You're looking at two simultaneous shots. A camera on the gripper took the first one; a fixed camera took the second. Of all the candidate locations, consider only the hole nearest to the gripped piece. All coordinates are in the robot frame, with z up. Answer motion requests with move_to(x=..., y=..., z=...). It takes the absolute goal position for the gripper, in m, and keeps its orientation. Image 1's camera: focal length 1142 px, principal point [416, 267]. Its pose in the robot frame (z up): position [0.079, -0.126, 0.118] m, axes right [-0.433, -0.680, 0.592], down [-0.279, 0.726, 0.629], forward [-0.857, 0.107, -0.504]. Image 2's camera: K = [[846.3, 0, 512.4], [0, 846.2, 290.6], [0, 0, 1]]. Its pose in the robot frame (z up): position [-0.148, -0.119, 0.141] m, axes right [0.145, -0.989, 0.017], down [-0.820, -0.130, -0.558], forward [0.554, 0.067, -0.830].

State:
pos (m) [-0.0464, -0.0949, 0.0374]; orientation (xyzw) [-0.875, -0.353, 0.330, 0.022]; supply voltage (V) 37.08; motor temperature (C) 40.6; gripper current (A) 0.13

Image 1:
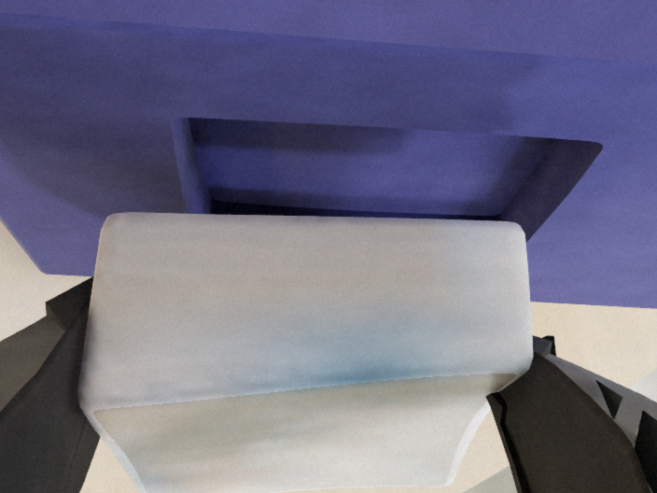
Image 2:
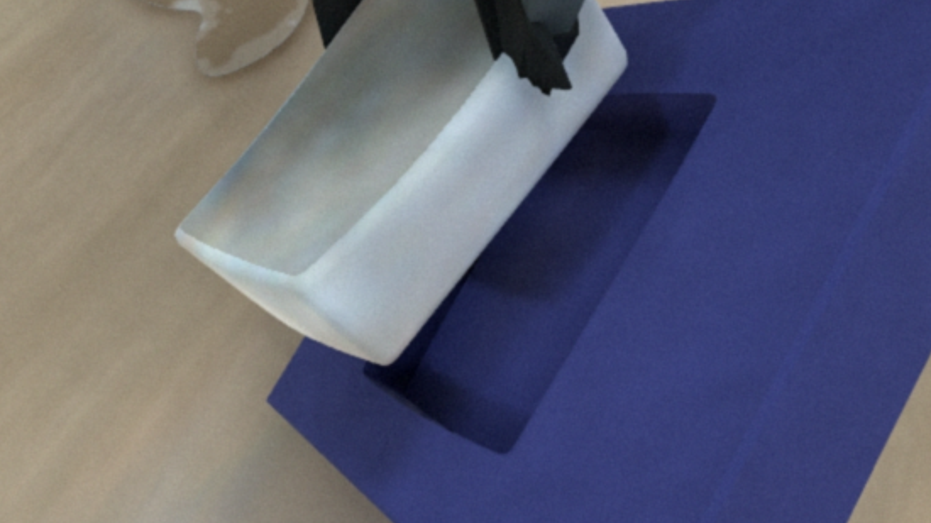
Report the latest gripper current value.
0.13 A
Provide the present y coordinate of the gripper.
-0.0949 m
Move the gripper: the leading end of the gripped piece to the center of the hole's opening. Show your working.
Now at [-0.0464, -0.0949, 0.0374]
Move by [-0.0038, -0.0150, -0.0067]
x: -0.0464 - 0.0038 = -0.0502
y: -0.0949 - 0.0150 = -0.1099
z: 0.0374 - 0.0067 = 0.0307
Final answer: move_to(x=-0.0502, y=-0.1099, z=0.0307)
